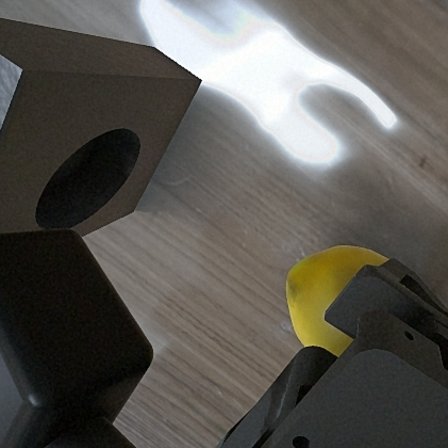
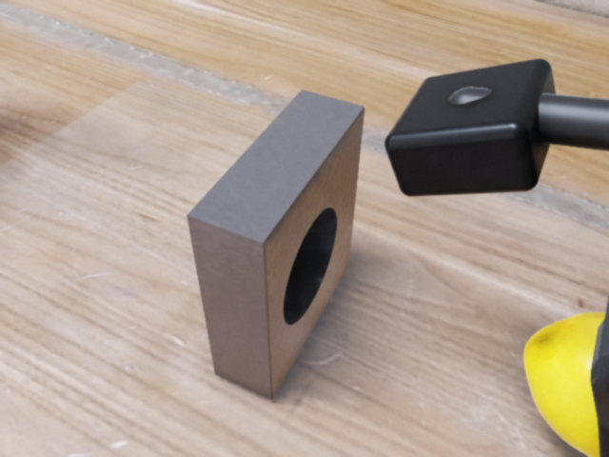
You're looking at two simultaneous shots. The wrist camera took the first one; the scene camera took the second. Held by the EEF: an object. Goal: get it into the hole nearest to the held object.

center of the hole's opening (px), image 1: (94,180)
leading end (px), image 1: (289,272)
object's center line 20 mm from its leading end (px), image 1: (326,292)
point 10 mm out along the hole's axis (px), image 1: (114,193)
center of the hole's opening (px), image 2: (311,266)
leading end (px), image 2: (527,343)
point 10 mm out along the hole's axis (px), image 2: (333,274)
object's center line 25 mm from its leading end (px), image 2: (587,374)
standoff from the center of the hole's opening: 90.3 mm
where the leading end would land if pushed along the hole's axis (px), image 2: (320,267)
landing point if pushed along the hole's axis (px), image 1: (119,157)

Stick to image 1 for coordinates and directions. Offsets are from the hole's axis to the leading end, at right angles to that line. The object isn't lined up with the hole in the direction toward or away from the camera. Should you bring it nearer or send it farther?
Nearer

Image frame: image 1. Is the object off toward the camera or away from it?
away

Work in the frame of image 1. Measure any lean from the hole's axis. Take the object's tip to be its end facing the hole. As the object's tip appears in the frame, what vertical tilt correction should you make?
Tip tilted up

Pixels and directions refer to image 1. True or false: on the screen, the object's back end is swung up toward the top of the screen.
True

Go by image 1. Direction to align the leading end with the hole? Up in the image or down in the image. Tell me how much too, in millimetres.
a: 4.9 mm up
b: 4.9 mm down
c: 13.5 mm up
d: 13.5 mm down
d

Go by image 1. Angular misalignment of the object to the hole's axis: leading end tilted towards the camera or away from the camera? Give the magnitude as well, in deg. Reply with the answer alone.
towards, 9°

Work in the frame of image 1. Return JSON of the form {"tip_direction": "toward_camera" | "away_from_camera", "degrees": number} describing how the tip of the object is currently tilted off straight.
{"tip_direction": "toward_camera", "degrees": 9}

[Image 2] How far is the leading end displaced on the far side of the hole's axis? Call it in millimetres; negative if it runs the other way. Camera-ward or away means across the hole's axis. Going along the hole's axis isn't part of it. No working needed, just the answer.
13.9

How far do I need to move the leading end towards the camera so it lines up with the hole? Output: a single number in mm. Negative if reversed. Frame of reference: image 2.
13.9

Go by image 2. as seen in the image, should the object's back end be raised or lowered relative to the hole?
it should be raised.

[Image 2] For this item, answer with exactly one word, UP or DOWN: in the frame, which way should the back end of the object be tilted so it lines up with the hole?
UP
